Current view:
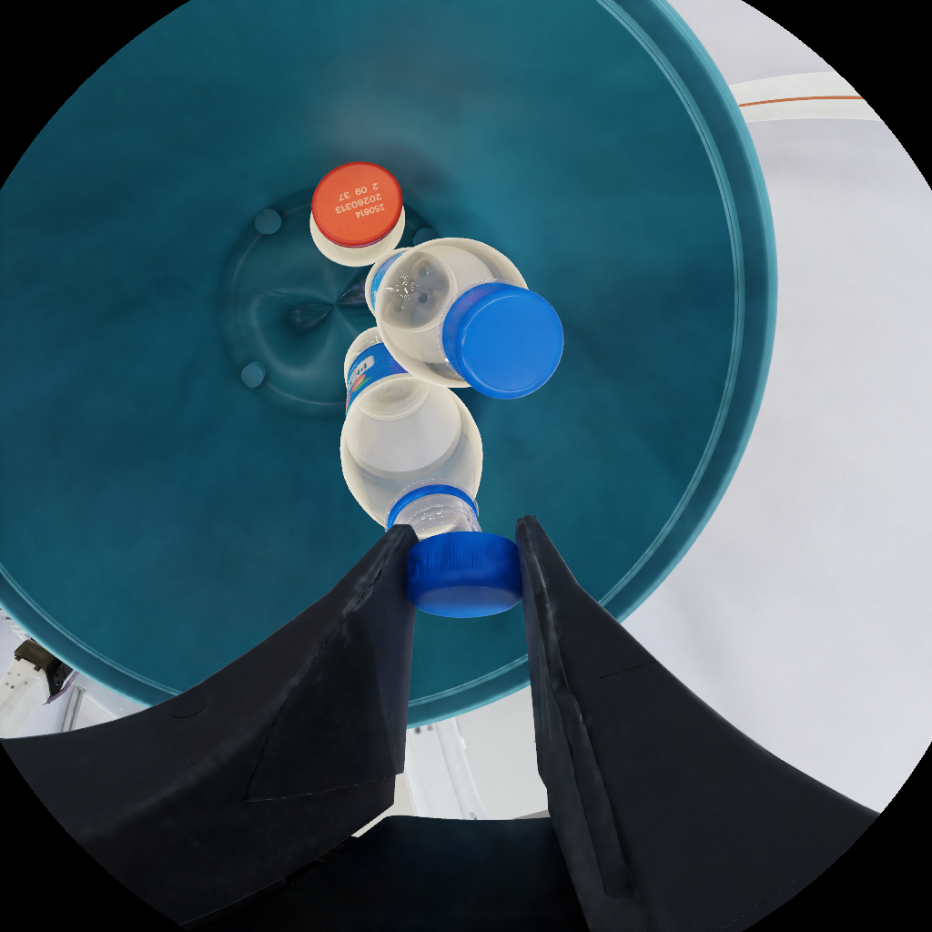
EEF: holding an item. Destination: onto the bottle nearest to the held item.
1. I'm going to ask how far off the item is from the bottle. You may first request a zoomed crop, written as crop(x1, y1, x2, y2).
crop(360, 440, 600, 680)
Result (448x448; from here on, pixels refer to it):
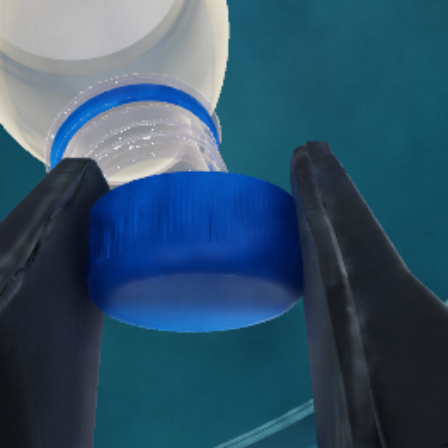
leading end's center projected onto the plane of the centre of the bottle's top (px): (175, 171)
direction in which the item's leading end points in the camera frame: [-0.02, -0.77, 0.64]

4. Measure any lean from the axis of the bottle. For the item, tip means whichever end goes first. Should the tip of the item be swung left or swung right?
It should be swung left.

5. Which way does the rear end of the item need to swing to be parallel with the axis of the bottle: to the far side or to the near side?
near side

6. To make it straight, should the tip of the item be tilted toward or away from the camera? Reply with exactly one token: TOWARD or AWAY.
AWAY

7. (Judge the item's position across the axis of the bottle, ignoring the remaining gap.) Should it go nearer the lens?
No

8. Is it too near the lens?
Yes
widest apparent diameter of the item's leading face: 211 px
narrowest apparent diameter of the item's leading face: 92 px
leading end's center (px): (195, 221)
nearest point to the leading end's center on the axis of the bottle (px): (171, 261)
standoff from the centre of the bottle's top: 1.14 cm
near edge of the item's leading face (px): (169, 171)
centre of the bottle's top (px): (154, 210)
